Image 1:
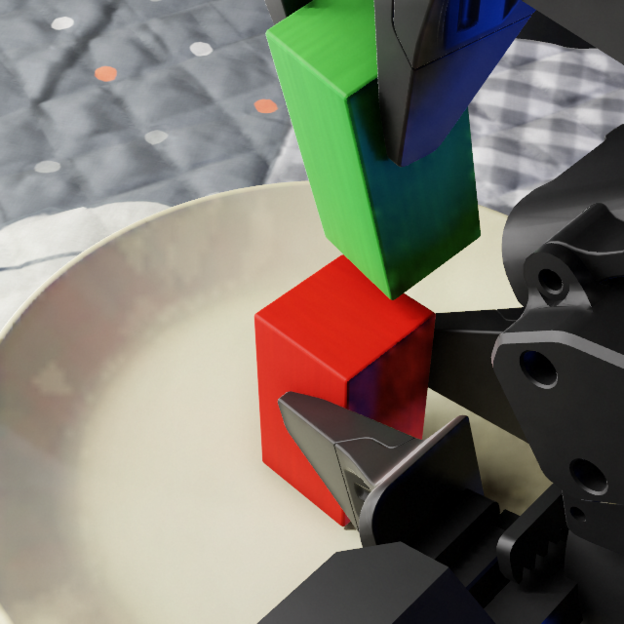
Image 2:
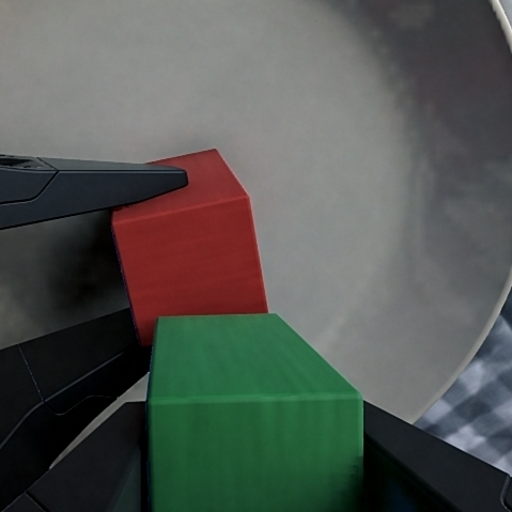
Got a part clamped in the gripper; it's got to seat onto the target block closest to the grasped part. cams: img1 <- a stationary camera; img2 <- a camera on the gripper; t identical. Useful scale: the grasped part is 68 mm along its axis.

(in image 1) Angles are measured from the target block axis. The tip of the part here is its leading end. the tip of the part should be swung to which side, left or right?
left

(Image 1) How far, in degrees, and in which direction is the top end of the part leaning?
10° to the left

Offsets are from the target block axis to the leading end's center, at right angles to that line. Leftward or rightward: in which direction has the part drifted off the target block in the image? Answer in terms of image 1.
Rightward

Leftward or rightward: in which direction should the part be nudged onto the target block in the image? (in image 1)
Leftward

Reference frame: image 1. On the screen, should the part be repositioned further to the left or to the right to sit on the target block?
It should be repositioned further to the left.

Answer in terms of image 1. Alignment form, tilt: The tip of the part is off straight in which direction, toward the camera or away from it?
The tip is off straight by 12° away from the camera.

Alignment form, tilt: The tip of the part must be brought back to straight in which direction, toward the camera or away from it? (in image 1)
The tip must be brought back 12° toward the camera.

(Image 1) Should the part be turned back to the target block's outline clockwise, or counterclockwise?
counterclockwise

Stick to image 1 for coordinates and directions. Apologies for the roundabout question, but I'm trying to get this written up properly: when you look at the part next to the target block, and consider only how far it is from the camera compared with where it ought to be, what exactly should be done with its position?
Move it closer to the camera

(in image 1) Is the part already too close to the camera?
No

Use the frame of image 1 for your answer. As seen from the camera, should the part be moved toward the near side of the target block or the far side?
near
